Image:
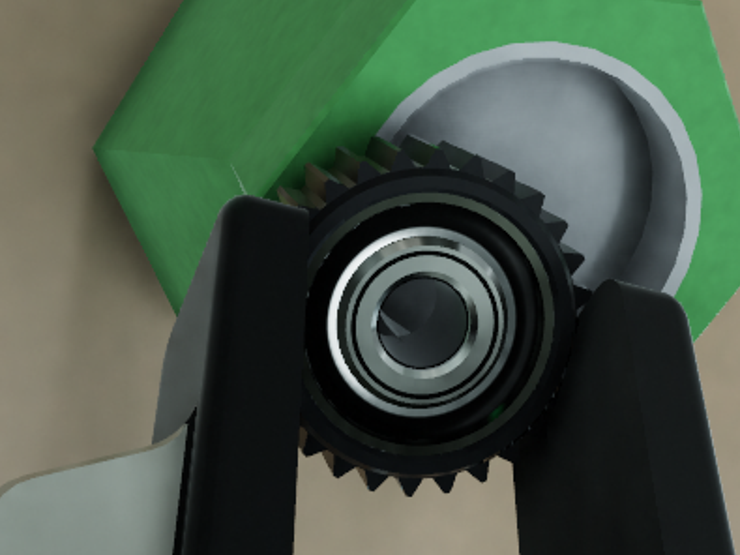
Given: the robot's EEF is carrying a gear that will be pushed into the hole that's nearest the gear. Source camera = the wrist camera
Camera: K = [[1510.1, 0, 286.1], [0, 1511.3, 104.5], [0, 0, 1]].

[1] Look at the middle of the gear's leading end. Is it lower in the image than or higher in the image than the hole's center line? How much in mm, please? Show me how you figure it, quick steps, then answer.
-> Leading end at [393, 293], hole at [526, 225]
Gap along the axis ≈ 2.3 mm
Pushed straight in, it lands at [387, 284]
Its miss has a component of 49.4 px down in the image
Scale that way ≈ 10.41 px/mm
Offset = 49.4 / 10.41 = 4.7 mm
Final answer: 4.7 mm lower
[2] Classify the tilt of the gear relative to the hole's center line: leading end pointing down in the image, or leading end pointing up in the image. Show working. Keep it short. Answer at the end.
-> Leading end at [393, 293]
10 mm back along its center line: [419, 319]
If it were straight, that would be at [425, 339]
The difference has a component of 19.6 px up in the image
At about 11.3 px/mm, that's 19.6 / 11.3 = 1.7 mm
Its rear end leans asin(1.7 / 10) = 10° that way, so its leading end points down in the image
Final answer: Down
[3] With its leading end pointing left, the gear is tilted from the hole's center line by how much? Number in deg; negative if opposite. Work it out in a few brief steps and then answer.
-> Leading end at [393, 293]
10 mm back along its center line: [419, 319]
If it were straight, that would be at [425, 339]
The difference has a component of 5.8 px left
At about 11.79 px/mm, that's 5.8 / 11.79 = 0.5 mm
Its rear end leans asin(0.5 / 10) = 3° that way, so its leading end points right
Final answer: -3
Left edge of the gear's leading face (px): [233, 304]
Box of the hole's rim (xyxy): [360, 58, 685, 382]
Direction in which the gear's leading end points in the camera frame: [-0.14, -0.09, 0.99]
